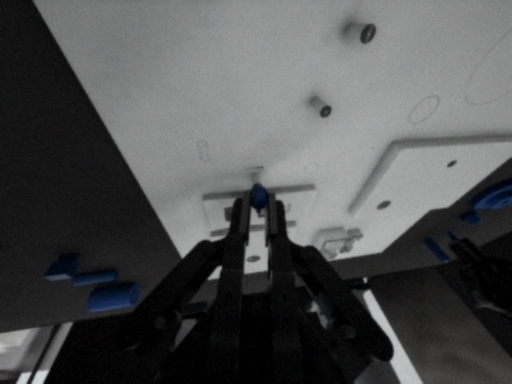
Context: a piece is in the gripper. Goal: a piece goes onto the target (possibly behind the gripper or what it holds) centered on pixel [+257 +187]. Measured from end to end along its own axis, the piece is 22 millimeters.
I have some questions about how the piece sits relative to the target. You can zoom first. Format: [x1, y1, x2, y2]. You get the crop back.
[220, 130, 320, 230]
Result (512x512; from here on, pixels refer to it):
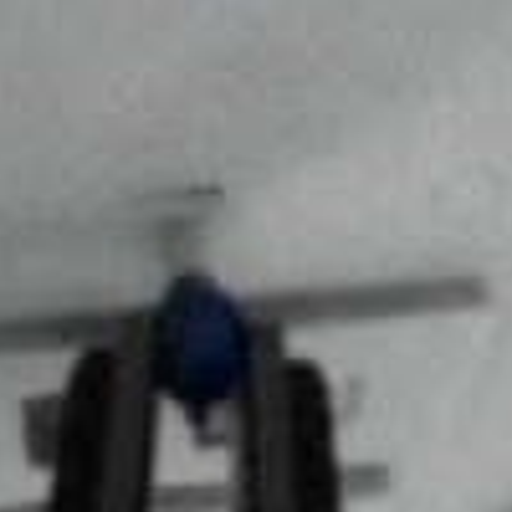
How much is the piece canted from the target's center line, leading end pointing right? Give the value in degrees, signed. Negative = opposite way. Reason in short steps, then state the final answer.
Leading end at (198, 311)
20 mm back along its center line: (195, 409)
If it were straight, that would be at (221, 403)
The difference has a component of 27.1 px left
At about 6.5 px/mm, that's 27.1 / 6.5 = 4.2 mm
Its tail end leans asin(4.2 / 20) = 12° that way, so its leading end points right
Final answer: 12
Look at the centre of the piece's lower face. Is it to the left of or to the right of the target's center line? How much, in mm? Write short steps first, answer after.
Leading end at (198, 311), target at (192, 292)
Gap along the axis ≈ 4.5 mm
Pushed straight on, it lands at (194, 293)
Its miss has a component of 1.6 px right
Scale that way ≈ 5.82 px/mm
Offset = 1.6 / 5.82 = 0.3 mm
Final answer: 0.3 mm right
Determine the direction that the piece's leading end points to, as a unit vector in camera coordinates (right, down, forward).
[0.04, -0.76, 0.65]
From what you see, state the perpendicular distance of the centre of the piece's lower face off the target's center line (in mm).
0.5
